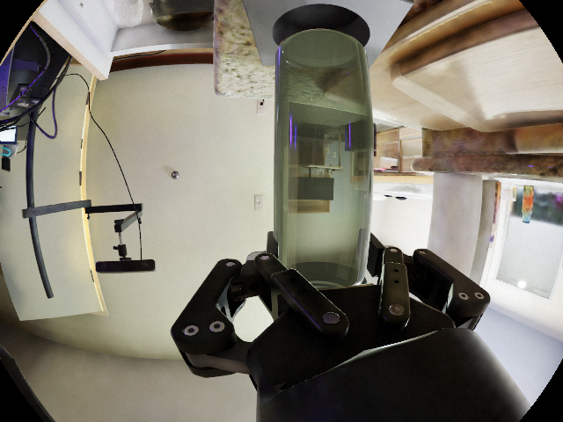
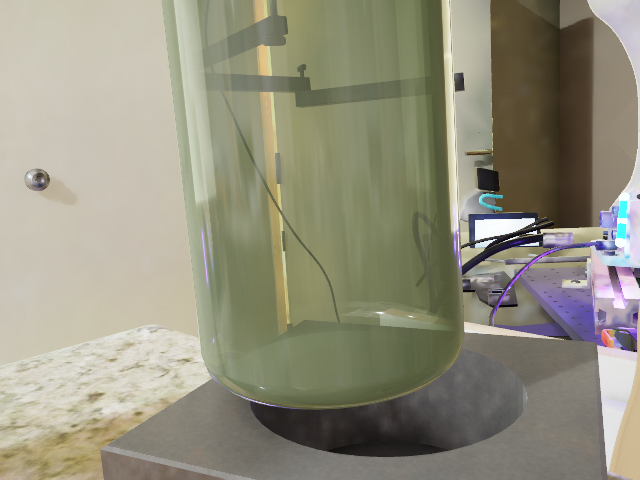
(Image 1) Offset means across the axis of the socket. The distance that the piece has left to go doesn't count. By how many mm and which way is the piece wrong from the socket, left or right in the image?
1.0 mm left
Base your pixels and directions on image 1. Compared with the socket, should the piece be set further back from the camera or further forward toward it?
Further forward
